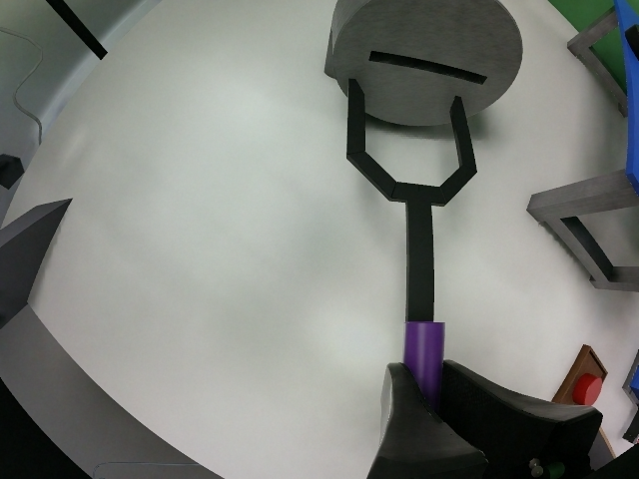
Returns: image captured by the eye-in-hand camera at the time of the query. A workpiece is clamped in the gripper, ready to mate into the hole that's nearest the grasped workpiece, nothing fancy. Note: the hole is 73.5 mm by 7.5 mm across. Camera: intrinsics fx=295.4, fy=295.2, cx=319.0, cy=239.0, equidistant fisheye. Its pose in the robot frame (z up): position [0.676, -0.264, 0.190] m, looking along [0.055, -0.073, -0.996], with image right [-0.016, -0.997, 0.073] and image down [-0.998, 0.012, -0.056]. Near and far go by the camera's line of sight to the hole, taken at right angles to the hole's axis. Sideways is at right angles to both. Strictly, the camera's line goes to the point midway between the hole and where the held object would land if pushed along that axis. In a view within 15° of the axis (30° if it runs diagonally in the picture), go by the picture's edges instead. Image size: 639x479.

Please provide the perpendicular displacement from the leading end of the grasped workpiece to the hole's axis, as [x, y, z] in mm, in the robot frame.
[3.6, -10.9, 16.6]
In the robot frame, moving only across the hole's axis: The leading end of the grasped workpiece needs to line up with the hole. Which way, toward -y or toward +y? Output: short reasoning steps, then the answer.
Move to the right ≈ 18.0 mm, along [0.08, -0.86, 0.50]
Move further from the camera ≈ -9.1 mm, along [-0.23, -0.51, -0.83]
y: 18.0 × -0.86 + -9.1 × -0.51 = -10.8 mm
Final answer: -y
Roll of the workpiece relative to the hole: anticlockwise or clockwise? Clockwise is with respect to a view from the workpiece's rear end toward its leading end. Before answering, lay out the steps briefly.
Across its leading end, its midline runs from (348, 80) to (459, 98)
Matched to the hole, that would run from (349, 78) to (458, 100)
So it's rolled about 3° anticlockwise
Final answer: anticlockwise
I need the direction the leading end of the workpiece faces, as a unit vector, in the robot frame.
[0.97, -0.10, -0.21]
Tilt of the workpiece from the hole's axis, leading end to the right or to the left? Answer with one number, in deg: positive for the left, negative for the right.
-3
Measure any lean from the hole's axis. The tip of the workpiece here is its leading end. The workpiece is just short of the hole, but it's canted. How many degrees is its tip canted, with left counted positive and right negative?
-3°
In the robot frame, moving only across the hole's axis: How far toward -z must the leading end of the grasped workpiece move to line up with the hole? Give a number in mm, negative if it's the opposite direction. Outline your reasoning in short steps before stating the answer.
Move to the right ≈ 18.0 mm, along [0.08, -0.86, 0.50]
Move further from the camera ≈ -9.1 mm, along [-0.23, -0.51, -0.83]
z: 18.0 × 0.5 + -9.1 × -0.83 = 16.6 mm
Final answer: -16.6
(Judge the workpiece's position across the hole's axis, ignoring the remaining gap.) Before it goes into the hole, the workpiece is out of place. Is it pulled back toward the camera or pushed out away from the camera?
Pushed out
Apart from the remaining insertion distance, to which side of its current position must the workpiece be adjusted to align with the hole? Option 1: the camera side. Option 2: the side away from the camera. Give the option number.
1
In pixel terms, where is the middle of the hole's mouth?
(432, 67)
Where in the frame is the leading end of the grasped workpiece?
(407, 88)
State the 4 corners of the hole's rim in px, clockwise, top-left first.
(371, 50), (487, 76), (482, 84), (368, 60)
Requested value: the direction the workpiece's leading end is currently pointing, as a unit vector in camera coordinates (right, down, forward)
[0.07, -0.96, 0.27]
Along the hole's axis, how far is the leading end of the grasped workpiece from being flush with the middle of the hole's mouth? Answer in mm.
3.6 mm
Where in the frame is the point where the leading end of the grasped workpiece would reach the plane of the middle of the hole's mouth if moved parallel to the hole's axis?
(406, 84)
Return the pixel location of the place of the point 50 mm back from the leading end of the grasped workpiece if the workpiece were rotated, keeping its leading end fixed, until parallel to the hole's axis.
(420, 156)
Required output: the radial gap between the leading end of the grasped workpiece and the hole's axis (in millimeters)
20.2 mm
